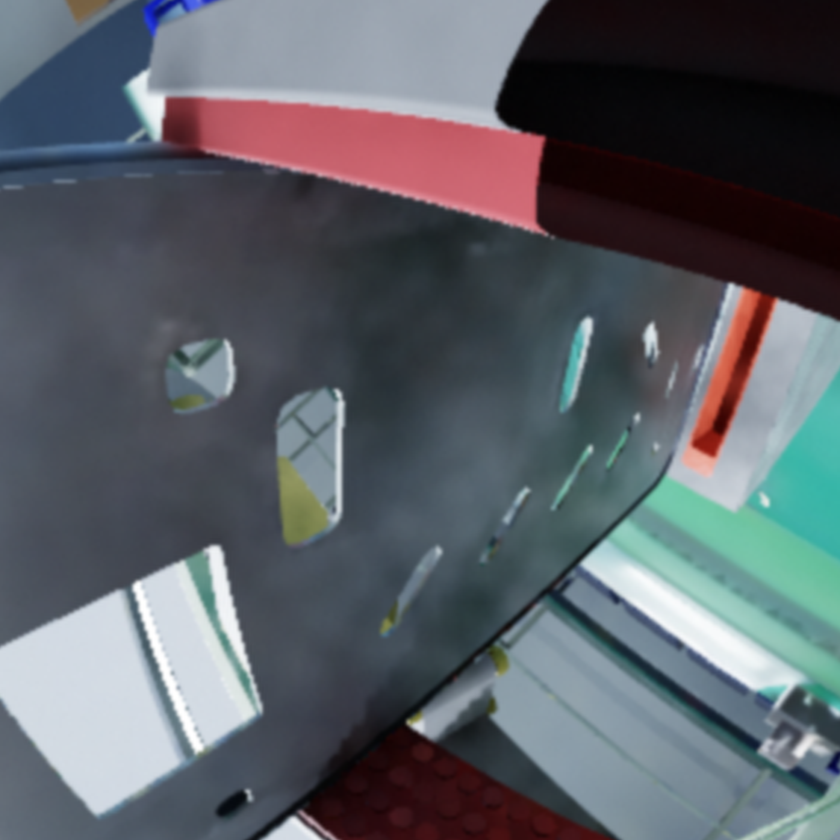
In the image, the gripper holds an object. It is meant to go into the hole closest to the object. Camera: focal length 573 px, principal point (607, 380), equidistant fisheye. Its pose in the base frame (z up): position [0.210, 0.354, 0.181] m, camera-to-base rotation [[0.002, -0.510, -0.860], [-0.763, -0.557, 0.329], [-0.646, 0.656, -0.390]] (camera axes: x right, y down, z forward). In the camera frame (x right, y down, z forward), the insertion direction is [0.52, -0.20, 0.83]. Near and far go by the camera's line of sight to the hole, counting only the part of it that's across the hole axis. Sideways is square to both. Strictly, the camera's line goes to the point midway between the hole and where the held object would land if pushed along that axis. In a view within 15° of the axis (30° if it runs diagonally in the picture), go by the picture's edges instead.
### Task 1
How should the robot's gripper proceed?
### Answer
Swing the object's tail end 3° up in the image and 3° farther from the camera, pivoting on its leading end. Shift the object 5 mm down in the image and 1 mm closer to the camera. Then push it straight in.
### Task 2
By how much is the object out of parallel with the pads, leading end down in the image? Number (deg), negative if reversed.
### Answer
0
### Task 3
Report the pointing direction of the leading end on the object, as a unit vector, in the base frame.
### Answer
[-0.62, 0.06, -0.78]
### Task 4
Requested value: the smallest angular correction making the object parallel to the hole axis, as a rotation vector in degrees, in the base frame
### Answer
[-3, -1, 3]
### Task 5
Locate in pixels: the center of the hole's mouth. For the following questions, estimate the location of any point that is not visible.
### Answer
(742, 345)
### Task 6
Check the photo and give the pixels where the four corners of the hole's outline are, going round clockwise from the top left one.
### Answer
(768, 219), (798, 230), (715, 458), (689, 445)
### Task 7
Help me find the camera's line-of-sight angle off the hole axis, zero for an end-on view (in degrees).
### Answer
20°
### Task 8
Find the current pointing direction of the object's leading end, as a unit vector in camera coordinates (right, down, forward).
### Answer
[0.45, -0.23, 0.86]
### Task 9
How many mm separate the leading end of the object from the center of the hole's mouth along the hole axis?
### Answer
Unclear from this far: about 19 to 37 mm. A closer look would settle it.
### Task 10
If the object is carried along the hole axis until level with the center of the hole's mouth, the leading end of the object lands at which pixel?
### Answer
(732, 332)
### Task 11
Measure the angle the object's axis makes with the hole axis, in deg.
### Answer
4°
